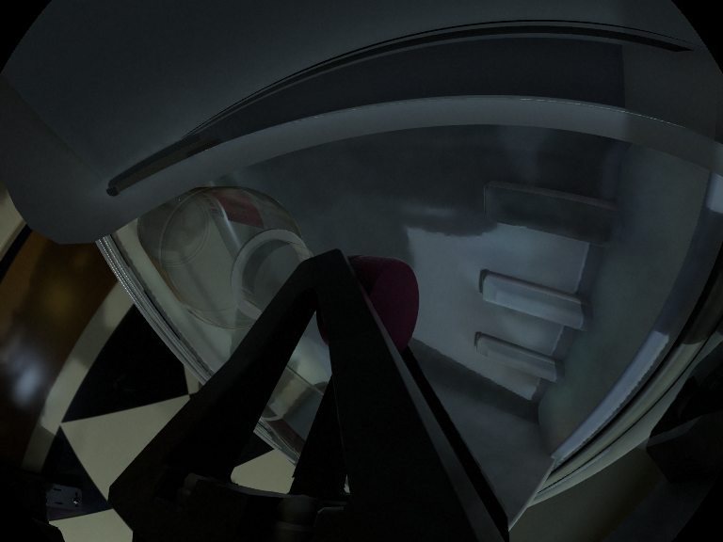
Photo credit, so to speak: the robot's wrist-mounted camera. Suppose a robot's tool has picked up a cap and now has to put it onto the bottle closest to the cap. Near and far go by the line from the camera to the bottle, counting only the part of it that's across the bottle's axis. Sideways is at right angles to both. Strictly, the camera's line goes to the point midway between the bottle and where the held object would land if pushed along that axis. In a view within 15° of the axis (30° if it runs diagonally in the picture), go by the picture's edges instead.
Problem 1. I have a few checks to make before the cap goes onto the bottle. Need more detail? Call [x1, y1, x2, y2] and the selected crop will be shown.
[190, 180, 440, 430]
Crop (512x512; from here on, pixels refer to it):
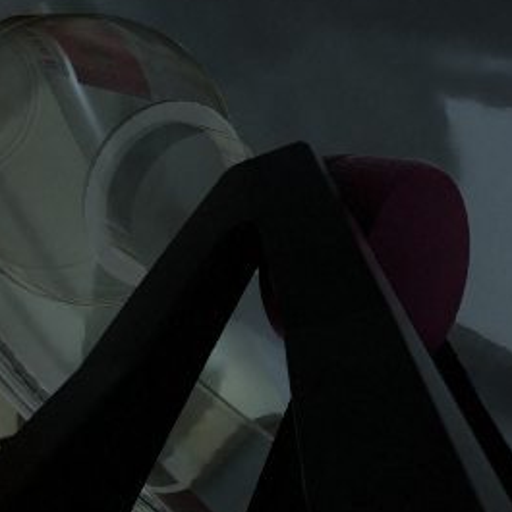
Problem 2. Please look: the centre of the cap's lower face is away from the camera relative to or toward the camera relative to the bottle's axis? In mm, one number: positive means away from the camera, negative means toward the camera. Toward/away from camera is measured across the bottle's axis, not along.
13.1
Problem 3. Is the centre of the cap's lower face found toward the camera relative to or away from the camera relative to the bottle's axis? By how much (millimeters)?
Away, 13.1 mm
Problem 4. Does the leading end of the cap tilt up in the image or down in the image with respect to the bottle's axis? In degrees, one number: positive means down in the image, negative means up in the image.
9
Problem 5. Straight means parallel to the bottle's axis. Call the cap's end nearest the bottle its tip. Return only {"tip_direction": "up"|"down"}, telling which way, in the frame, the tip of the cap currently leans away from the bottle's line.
{"tip_direction": "down"}
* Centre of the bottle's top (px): [204, 213]
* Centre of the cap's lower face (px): [331, 255]
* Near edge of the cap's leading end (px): [263, 224]
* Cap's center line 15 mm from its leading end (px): [416, 271]
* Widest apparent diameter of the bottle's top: 165 px
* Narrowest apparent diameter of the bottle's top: 127 px
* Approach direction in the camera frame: [-0.75, -0.24, 0.62]
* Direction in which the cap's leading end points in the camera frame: [-0.79, -0.08, 0.61]
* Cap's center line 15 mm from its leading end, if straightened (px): [411, 289]
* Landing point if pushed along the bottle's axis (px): [264, 226]
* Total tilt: 9°
